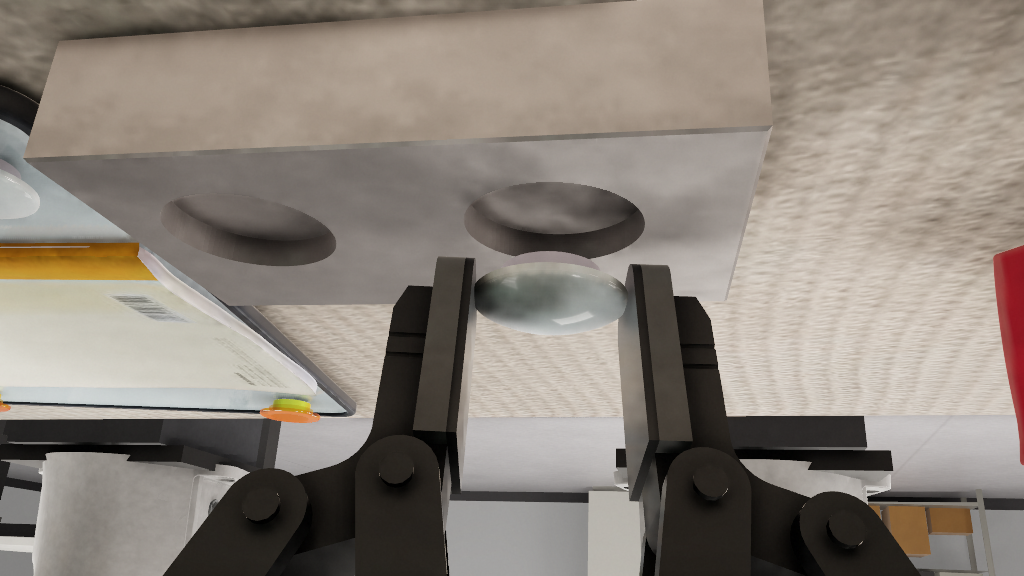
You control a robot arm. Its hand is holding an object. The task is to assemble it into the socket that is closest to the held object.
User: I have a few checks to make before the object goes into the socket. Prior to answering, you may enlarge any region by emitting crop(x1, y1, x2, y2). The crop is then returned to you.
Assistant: crop(350, 80, 730, 460)
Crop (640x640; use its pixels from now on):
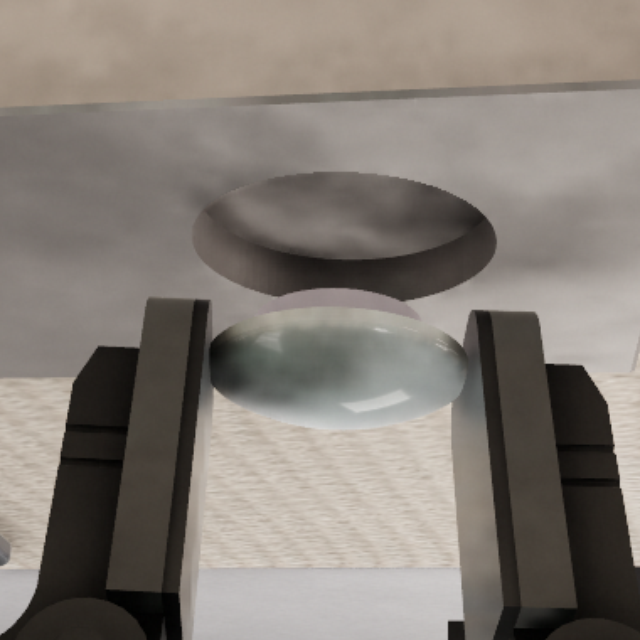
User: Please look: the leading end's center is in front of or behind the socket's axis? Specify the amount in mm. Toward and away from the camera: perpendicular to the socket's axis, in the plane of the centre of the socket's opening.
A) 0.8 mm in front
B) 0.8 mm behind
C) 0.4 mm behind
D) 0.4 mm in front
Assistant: B
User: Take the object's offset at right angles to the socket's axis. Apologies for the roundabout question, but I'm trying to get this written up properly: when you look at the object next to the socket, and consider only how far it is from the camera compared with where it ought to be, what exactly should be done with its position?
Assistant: Move it closer to the camera
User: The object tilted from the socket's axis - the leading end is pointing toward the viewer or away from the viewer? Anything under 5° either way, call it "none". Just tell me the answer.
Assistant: none
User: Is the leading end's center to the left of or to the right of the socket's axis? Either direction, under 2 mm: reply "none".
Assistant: none
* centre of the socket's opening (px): (342, 245)
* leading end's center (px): (338, 326)
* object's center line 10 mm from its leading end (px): (335, 408)
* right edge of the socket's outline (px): (495, 250)
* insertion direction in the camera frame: [0.05, -0.93, 0.36]
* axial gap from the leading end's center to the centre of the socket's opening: 9.8 mm
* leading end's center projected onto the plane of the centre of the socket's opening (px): (340, 248)
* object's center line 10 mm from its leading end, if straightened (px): (335, 410)
